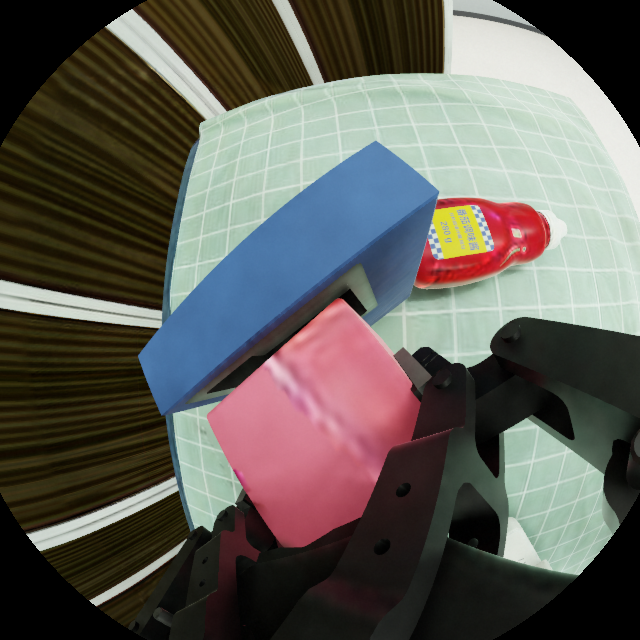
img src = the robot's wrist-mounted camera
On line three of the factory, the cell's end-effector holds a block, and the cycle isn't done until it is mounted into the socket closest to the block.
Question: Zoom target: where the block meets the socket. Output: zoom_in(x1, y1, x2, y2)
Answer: zoom_in(60, 210, 430, 580)
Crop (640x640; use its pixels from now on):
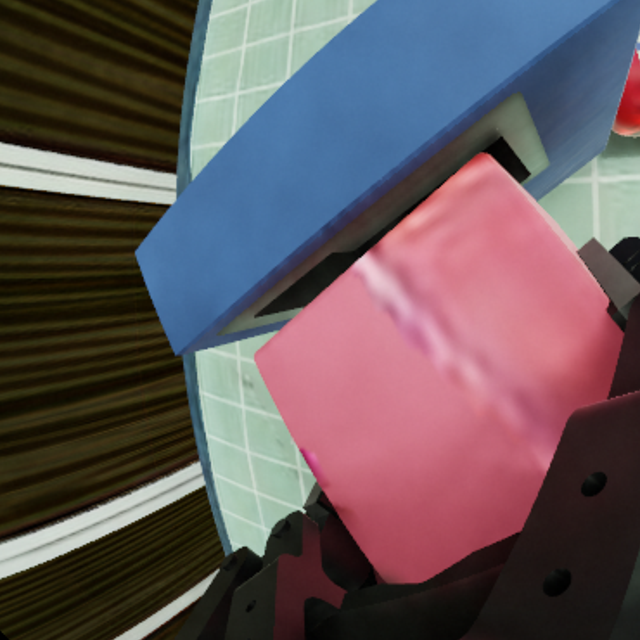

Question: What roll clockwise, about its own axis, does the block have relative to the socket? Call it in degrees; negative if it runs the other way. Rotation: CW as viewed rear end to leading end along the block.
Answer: -0.4

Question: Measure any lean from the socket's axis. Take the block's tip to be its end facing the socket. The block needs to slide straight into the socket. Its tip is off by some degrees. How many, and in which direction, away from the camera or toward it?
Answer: 11.0 degrees, away from the camera.

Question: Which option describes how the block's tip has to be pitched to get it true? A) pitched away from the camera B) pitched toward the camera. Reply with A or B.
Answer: B

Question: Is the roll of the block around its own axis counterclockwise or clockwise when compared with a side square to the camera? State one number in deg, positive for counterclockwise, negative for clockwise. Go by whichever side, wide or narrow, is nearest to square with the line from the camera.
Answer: 20.0

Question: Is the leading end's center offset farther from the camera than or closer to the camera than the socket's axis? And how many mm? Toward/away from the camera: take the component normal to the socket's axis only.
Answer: Hard to tell from this view: somewhere between 10.0 mm closer and 0.0 mm. I'd look again from closer, or from another side.

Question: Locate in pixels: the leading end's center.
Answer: (423,276)

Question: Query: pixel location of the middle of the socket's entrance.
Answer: (415,235)

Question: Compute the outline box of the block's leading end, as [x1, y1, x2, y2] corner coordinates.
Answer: [248, 145, 549, 354]

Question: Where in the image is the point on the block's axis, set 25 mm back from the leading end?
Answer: (475,353)

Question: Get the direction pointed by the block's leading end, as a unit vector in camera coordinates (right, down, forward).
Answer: [-0.55, -0.72, 0.42]

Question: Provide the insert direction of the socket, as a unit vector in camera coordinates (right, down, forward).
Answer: [-0.56, -0.79, 0.25]

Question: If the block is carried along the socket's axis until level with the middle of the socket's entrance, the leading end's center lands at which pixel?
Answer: (400,241)

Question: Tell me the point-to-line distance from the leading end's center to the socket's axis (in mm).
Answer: 5.9
